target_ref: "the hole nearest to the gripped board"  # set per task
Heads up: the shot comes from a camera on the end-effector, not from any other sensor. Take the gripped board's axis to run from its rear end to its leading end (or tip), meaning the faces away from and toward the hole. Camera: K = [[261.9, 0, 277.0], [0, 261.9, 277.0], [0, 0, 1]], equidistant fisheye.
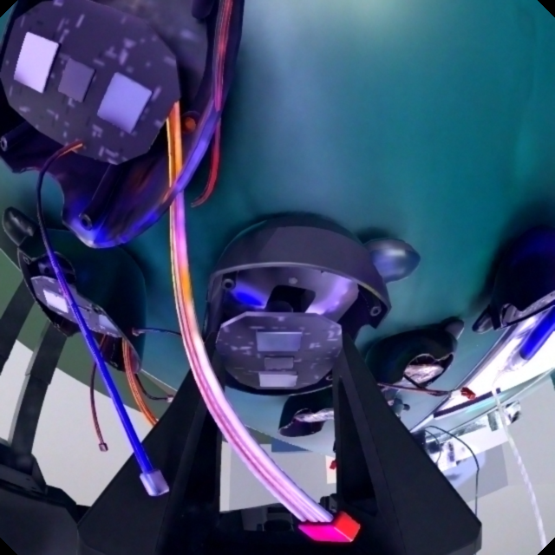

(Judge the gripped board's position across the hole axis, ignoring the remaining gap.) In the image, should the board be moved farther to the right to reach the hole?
Yes
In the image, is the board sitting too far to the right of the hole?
No
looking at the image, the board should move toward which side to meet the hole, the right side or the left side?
the right side
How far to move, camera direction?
12.9 mm away from the camera.
